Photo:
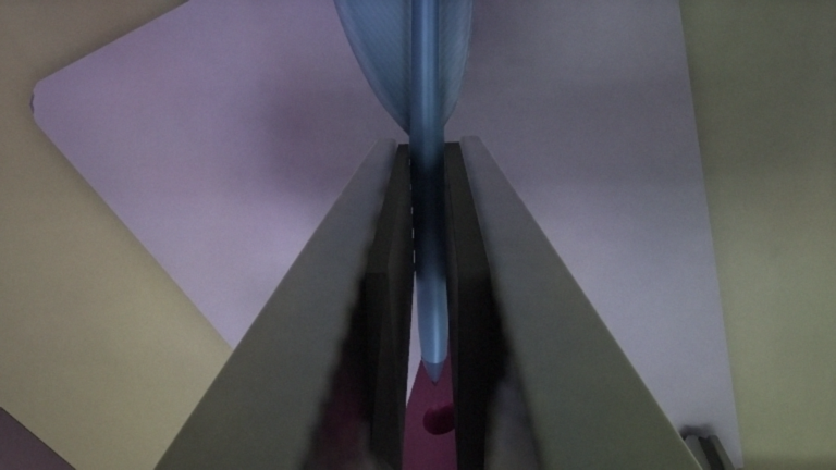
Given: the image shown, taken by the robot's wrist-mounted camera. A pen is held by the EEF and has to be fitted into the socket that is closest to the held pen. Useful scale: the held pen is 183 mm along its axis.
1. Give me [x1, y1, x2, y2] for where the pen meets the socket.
[330, 250, 550, 470]
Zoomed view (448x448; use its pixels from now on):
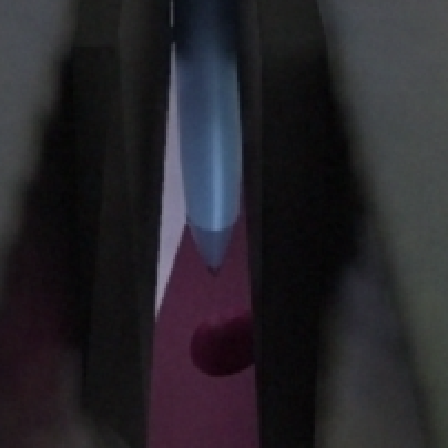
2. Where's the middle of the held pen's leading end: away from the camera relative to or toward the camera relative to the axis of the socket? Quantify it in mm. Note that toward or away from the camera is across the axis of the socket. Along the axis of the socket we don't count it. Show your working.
Leading end at [214, 275], socket at [227, 341]
Gap along the axis ≈ 3.4 mm
Pushed straight in, it lands at [223, 295]
Its miss has a component of 43.6 px away from the camera
Scale that way ≈ 6.85 px/mm
Offset = 43.6 / 6.85 = 6.4 mm
Answer: 6.4 mm away
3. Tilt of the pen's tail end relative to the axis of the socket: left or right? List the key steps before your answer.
Leading end at [214, 275]
30 mm back along its center line: [202, 50]
If it were straight, that would be at [126, 78]
The difference has a component of 81.4 px right
At about 9.76 px/mm, that's 81.4 / 9.76 = 8.3 mm
Its tail end leans asin(8.3 / 30) = 16° that way, so its leading end points left
Answer: Right
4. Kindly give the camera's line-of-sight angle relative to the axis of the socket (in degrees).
41
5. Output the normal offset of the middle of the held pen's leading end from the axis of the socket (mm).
6.6
